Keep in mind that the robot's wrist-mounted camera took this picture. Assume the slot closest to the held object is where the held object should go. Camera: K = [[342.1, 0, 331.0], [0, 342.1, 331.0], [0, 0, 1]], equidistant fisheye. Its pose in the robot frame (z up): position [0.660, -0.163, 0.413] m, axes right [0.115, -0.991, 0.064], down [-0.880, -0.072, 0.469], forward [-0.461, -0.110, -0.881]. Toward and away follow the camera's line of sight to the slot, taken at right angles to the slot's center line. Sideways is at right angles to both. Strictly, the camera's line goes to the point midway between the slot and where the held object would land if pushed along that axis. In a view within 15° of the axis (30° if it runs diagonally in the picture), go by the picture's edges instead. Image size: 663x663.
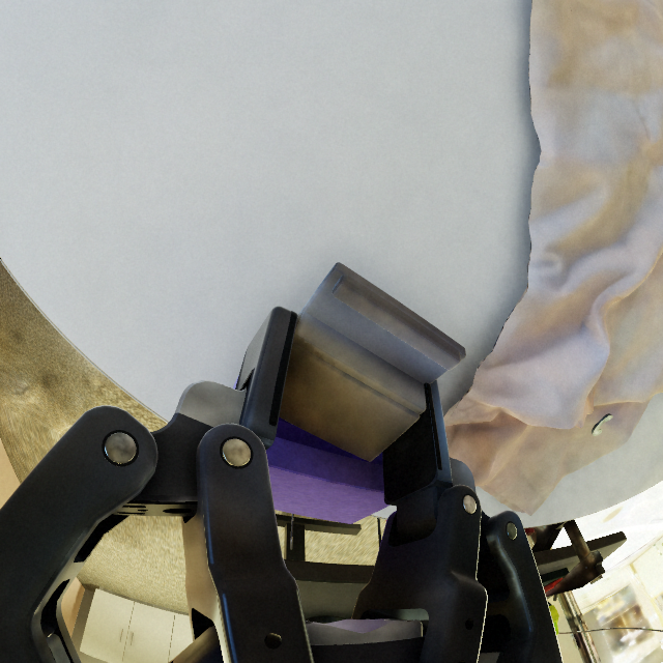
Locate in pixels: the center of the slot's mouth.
[327, 424]

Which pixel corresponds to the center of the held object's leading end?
[318, 410]

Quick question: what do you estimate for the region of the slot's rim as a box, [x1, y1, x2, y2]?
[260, 380, 383, 465]

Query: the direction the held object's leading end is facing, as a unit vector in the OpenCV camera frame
[-0.51, 0.59, 0.63]

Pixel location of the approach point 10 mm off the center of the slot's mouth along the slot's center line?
[342, 409]

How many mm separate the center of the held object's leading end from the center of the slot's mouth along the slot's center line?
6.7 mm

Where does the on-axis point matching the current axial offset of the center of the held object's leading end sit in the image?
[337, 415]

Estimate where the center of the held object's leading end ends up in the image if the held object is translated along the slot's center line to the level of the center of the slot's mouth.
[309, 420]

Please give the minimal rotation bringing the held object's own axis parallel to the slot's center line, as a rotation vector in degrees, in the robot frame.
[1, 4, 3]

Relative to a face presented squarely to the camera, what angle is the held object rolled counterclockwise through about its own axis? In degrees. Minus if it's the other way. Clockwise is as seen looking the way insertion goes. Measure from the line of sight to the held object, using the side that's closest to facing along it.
26

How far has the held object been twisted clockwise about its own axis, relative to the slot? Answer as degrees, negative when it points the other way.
9

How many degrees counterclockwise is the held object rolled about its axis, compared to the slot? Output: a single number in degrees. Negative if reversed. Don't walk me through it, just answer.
-9

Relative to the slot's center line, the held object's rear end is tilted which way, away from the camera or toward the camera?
Toward

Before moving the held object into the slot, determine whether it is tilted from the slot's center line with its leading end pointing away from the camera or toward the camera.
Away

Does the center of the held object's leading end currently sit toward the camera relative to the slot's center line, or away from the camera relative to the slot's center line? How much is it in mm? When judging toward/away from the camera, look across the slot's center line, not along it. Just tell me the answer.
Toward, 3.8 mm

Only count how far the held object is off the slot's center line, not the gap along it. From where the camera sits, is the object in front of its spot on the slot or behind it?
in front

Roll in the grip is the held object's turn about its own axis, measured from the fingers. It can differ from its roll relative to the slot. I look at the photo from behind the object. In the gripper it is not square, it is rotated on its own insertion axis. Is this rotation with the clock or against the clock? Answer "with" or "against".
with

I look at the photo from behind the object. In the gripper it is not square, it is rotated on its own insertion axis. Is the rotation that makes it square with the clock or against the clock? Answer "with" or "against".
against

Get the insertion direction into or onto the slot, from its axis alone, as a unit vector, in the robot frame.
[-0.90, 0.35, -0.25]

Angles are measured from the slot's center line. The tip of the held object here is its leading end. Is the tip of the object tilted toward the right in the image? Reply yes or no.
no

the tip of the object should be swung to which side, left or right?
right
